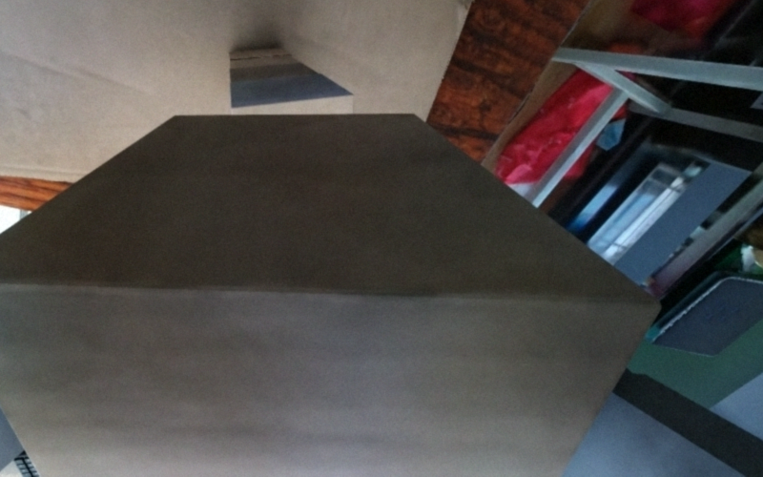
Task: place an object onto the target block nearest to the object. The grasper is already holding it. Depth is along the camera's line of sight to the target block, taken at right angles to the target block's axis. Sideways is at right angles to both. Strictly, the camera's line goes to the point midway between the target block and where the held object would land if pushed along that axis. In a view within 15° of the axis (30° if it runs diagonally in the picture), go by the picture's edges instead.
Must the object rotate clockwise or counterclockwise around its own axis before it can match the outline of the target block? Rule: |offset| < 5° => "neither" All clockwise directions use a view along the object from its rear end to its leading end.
neither
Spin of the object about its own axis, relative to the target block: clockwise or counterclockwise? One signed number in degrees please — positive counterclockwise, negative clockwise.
-3
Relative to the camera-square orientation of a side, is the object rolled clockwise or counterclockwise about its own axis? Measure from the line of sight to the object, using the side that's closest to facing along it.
counterclockwise
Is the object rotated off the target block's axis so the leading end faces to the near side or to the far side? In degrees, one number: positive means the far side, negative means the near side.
7
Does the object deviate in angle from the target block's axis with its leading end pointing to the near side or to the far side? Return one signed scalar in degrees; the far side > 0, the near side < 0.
7
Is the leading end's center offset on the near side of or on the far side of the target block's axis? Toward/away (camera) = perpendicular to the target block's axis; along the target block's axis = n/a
near side
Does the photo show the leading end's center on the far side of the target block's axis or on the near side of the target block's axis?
near side
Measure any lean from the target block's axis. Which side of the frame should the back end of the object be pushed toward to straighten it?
Right
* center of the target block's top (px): [296, 160]
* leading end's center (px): [291, 219]
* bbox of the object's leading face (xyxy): [173, 112, 415, 304]
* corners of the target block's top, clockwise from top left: [229, 107], [355, 94], [351, 204], [244, 219]
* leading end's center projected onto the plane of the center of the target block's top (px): [264, 135]
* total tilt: 12°
